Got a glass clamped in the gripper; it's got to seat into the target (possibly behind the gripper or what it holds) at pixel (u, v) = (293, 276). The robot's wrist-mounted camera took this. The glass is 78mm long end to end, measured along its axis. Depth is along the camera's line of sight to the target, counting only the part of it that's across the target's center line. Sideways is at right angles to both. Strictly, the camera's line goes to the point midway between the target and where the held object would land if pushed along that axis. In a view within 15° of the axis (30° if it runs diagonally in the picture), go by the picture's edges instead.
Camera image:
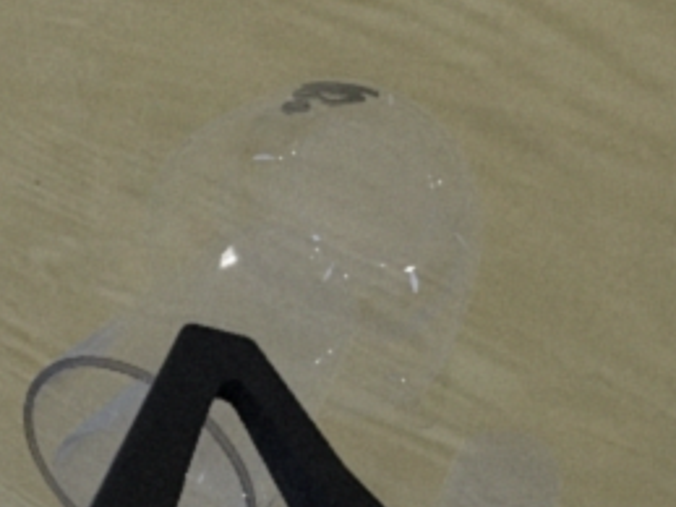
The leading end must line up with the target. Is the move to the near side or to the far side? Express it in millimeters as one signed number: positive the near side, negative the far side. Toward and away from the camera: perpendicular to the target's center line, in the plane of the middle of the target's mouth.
6.9
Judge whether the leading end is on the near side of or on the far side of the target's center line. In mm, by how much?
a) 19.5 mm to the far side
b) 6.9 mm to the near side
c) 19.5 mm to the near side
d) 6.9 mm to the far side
d
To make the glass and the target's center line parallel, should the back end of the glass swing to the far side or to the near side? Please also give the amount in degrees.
Far side, 1°
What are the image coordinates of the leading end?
(278, 297)
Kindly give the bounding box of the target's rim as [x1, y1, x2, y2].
[151, 113, 458, 413]
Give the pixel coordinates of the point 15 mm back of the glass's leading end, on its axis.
(257, 324)
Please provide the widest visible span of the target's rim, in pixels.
332 px
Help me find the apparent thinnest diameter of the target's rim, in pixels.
273 px
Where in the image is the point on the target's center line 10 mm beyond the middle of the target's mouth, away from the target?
(279, 293)
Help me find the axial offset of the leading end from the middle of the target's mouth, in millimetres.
2.5 mm
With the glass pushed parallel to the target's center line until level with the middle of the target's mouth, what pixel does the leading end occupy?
(282, 293)
